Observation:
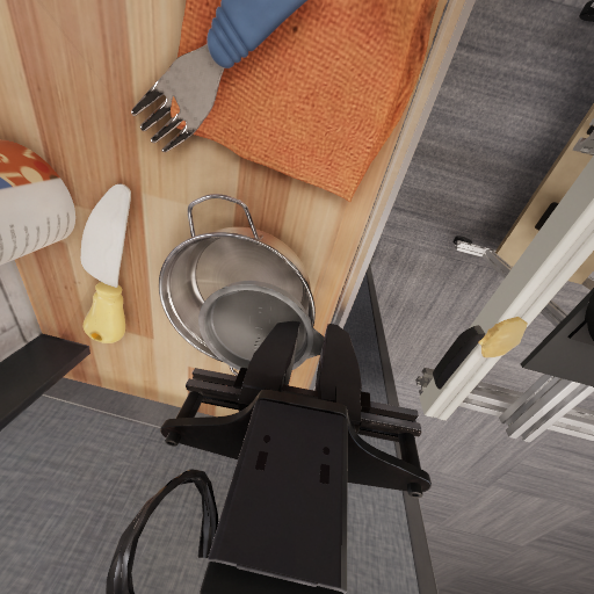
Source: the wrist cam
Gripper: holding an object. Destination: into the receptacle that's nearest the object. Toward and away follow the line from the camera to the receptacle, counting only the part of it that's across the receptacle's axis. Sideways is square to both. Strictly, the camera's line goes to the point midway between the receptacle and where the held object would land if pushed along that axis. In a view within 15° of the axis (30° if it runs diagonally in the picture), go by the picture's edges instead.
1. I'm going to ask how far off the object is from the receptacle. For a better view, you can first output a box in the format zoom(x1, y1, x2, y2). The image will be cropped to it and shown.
zoom(90, 190, 410, 510)
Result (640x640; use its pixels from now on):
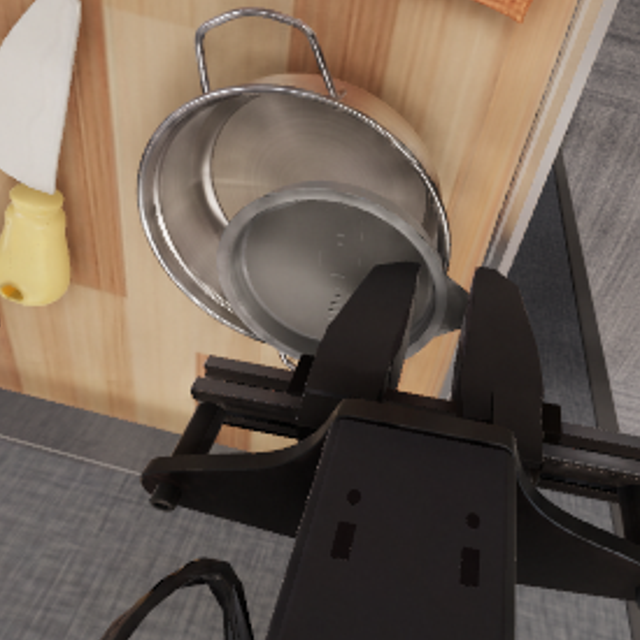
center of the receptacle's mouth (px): (290,239)
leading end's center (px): (337,271)
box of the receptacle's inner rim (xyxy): [141, 93, 443, 349]
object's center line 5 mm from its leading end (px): (333,282)
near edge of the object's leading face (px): (380,192)
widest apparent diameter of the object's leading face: 214 px
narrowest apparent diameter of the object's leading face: 162 px
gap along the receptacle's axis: 11 mm
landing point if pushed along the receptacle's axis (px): (346,249)
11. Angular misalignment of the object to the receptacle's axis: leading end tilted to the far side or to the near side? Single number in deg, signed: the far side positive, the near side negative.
0
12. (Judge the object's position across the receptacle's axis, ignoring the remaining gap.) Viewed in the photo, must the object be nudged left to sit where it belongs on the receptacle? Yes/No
Yes
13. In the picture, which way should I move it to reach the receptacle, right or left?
left
